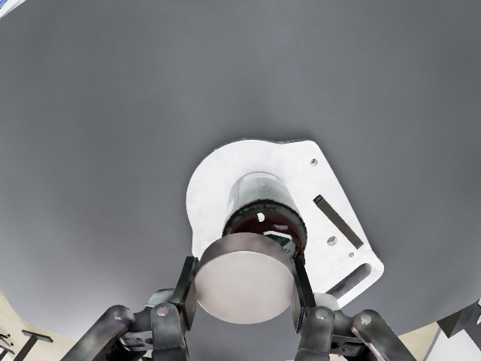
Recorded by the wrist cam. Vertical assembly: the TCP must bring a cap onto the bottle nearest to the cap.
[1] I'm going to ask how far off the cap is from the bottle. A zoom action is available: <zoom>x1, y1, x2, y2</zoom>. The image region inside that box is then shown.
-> <zoom>110, 130, 340, 360</zoom>
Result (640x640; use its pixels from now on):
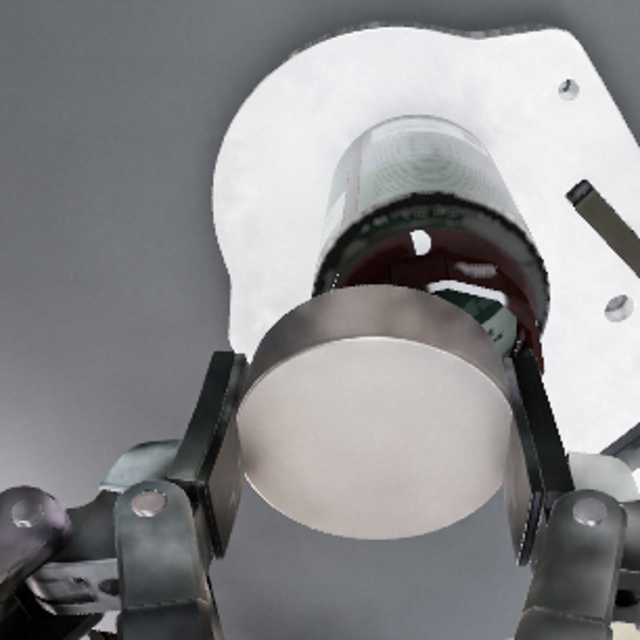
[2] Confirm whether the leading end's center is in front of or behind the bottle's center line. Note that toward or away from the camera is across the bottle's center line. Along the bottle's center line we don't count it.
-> in front
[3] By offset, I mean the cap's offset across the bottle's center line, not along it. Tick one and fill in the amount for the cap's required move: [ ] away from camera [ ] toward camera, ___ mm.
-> Away from camera, 3.2 mm
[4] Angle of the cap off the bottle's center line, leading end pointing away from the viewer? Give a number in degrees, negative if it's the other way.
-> 0
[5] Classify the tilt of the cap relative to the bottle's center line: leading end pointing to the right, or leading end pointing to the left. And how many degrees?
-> 0°
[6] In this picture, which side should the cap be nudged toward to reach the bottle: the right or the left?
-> It should be nudged toward the right.
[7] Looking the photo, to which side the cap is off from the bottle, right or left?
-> Left
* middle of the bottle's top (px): (440, 373)
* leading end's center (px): (377, 395)
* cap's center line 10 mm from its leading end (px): (376, 425)
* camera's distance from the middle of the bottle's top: 15.4 cm
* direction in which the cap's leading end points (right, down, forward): [0.03, -0.29, 0.96]
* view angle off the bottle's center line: 37°
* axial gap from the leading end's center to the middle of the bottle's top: 10.5 mm
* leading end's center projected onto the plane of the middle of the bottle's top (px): (377, 366)
